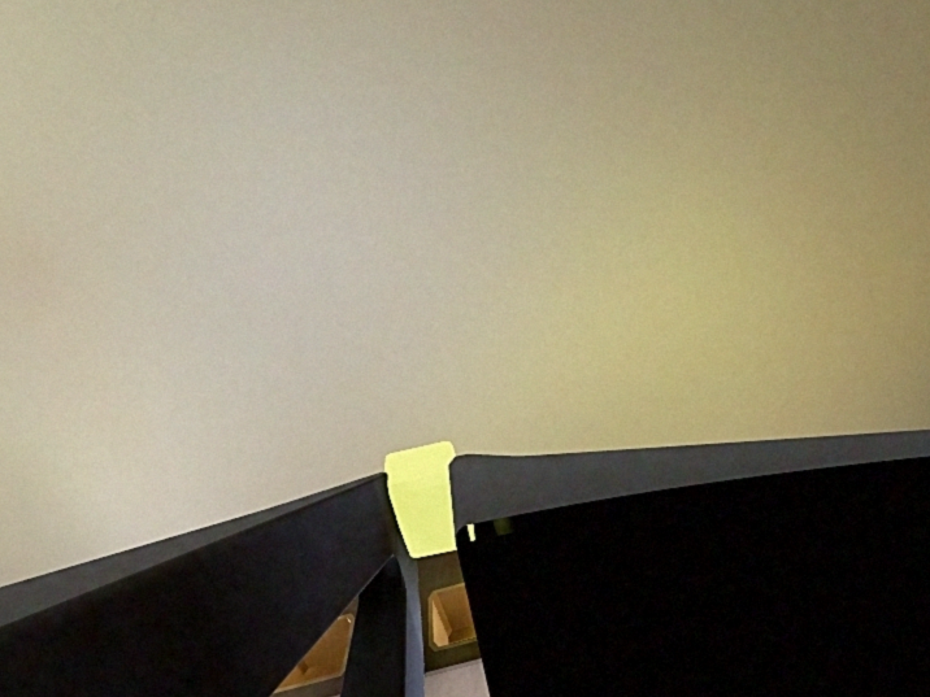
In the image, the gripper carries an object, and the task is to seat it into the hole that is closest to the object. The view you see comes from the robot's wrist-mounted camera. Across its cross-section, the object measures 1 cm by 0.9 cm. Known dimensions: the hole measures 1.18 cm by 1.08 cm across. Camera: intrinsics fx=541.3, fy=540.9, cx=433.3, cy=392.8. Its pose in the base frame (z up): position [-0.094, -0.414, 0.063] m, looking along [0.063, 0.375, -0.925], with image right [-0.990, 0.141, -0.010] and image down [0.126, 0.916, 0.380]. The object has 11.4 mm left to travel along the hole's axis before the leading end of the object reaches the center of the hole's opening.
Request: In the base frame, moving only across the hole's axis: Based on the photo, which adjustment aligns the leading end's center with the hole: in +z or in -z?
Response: +z

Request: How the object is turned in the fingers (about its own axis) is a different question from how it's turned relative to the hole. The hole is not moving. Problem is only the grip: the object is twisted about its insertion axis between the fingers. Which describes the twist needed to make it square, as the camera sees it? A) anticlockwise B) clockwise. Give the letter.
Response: A

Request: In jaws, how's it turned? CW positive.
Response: +2°

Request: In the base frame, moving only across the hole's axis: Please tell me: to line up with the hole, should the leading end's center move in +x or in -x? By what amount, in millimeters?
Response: -x, 0.8 mm

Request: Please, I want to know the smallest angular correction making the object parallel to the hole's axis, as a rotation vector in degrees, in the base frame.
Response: [8, 1, 3]

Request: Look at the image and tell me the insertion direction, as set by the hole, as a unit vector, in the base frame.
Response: [-0.17, 0.99, 0.00]

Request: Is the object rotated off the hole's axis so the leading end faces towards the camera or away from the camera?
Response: Away

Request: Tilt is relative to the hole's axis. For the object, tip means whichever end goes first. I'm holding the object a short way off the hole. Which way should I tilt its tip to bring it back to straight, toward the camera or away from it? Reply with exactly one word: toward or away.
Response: toward

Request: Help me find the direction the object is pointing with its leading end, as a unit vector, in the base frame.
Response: [-0.12, 0.98, -0.15]

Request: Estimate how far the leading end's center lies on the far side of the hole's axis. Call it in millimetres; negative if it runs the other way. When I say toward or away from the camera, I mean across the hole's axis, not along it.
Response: 4.3

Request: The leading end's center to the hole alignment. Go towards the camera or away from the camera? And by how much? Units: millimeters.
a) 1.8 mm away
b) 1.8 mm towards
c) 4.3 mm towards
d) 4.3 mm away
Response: c

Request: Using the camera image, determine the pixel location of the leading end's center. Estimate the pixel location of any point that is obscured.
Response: (442, 533)

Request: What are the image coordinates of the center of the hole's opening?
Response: (470, 609)

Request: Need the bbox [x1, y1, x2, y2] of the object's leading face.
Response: [409, 506, 477, 563]

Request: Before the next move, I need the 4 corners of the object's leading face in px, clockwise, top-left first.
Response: (410, 519), (472, 506), (477, 550), (409, 563)

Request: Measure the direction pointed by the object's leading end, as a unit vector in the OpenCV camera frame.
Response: [0.26, 0.83, 0.50]

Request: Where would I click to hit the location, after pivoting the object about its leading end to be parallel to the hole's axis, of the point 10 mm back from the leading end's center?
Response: (421, 479)

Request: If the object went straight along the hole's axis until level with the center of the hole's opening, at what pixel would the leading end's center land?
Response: (463, 590)
